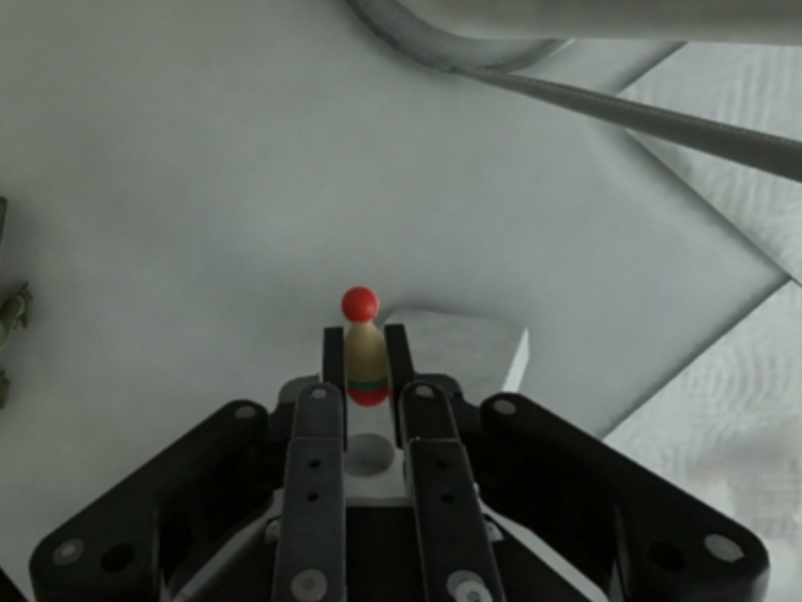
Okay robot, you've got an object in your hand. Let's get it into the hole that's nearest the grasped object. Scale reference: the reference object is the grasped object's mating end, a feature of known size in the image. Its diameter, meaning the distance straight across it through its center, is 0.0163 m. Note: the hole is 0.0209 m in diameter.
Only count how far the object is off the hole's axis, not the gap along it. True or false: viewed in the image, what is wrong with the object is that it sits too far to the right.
True
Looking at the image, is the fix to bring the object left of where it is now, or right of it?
The fix is to bring it left.
